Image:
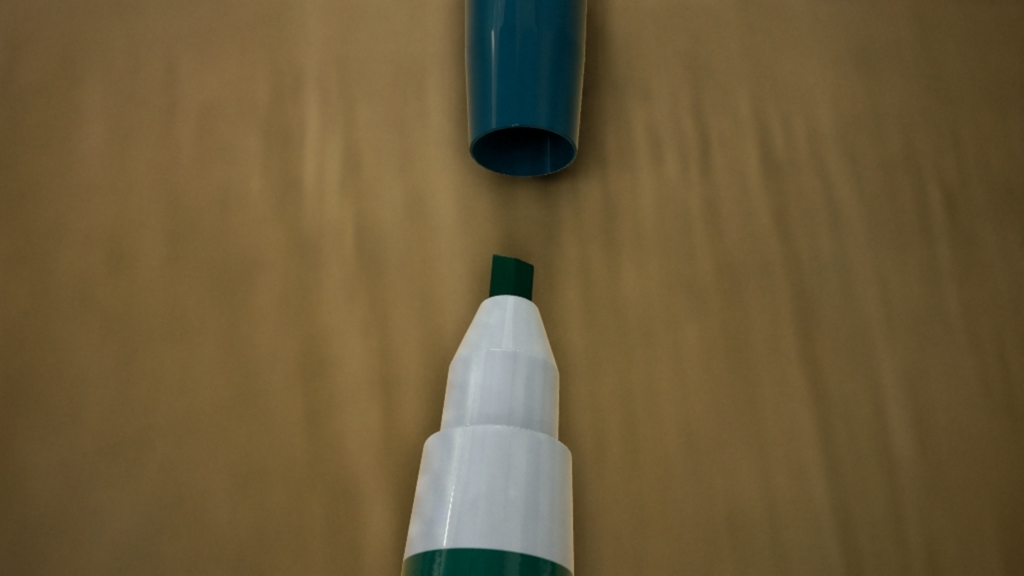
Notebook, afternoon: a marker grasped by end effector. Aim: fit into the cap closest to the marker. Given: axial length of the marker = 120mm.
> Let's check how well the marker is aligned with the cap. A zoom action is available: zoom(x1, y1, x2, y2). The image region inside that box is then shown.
zoom(210, 20, 720, 530)
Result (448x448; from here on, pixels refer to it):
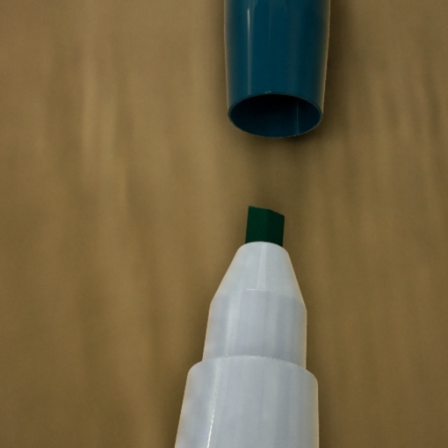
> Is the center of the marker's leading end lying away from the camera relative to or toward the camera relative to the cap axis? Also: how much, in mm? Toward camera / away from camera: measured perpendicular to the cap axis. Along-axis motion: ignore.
9 mm toward
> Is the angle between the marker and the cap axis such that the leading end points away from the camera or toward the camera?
Away
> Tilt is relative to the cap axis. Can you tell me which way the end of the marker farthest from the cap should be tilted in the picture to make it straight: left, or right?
Right
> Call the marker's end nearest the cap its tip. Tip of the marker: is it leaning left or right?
Right.
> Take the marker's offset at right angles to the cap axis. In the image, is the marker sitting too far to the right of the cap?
No
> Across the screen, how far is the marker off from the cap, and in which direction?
1 mm to the left
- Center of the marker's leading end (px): (263, 204)
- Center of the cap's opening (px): (275, 116)
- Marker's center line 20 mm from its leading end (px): (251, 346)
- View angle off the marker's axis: 60.2°
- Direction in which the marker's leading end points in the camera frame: [0.07, -0.88, 0.47]
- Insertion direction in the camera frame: [0.02, -0.93, 0.37]
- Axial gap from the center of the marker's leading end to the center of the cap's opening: 18 mm
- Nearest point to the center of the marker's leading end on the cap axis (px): (273, 230)
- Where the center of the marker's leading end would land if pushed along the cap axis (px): (265, 84)
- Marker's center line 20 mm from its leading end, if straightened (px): (259, 352)
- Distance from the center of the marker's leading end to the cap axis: 9 mm
